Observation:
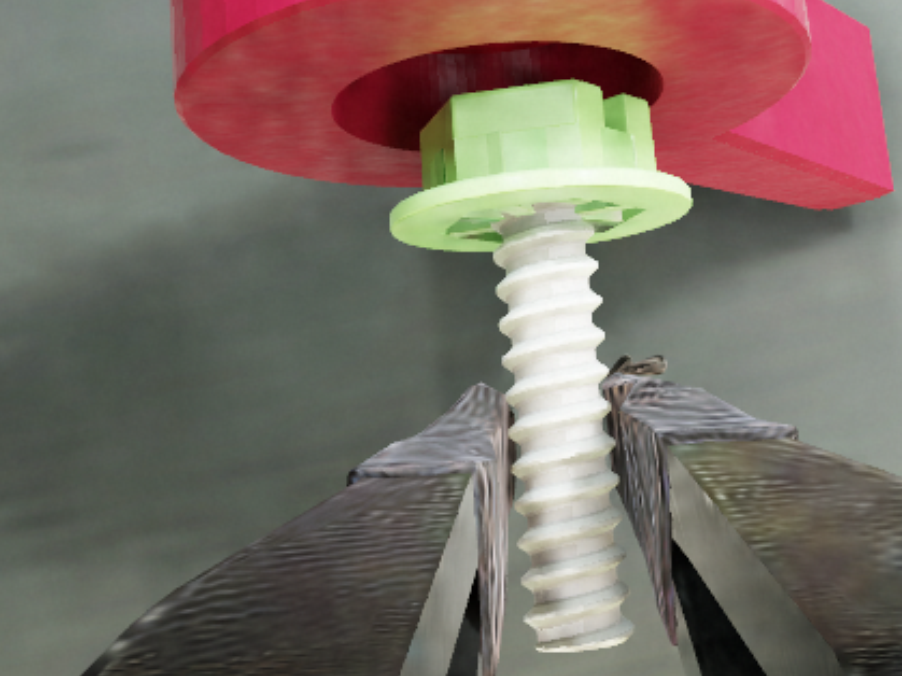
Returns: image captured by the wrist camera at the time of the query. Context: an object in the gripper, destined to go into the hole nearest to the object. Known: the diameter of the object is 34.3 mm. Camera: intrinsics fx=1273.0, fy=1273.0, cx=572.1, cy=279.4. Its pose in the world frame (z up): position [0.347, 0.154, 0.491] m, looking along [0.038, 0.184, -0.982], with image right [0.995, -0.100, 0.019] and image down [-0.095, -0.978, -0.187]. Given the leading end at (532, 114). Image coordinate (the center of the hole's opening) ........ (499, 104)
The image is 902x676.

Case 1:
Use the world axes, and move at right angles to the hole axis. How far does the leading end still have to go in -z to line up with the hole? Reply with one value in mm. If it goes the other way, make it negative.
-3.1
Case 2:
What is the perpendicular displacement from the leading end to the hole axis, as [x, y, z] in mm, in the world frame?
[-3.6, 0.0, 3.1]
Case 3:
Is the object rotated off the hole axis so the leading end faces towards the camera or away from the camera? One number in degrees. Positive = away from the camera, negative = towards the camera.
-2
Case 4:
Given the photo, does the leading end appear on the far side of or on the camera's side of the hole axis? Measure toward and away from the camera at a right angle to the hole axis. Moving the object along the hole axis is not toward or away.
far side
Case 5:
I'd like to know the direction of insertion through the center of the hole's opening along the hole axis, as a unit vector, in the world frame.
[0.00, 1.00, 0.00]
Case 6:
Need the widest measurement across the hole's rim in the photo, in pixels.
334 px
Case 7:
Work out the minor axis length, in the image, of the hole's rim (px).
109 px
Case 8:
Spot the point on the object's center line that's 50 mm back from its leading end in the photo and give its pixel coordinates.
(572, 553)
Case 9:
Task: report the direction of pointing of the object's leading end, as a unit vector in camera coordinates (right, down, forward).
[-0.09, -0.98, 0.15]
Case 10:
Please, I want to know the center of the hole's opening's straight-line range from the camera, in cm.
14.6 cm
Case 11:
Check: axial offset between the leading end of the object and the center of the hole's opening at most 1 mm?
yes
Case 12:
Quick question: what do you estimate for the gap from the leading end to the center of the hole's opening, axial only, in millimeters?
0.6 mm
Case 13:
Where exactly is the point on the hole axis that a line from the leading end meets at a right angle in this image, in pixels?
(499, 108)
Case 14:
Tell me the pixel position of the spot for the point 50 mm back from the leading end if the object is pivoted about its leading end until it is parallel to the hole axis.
(575, 554)
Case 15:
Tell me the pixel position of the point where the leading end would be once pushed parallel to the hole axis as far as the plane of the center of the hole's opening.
(531, 109)
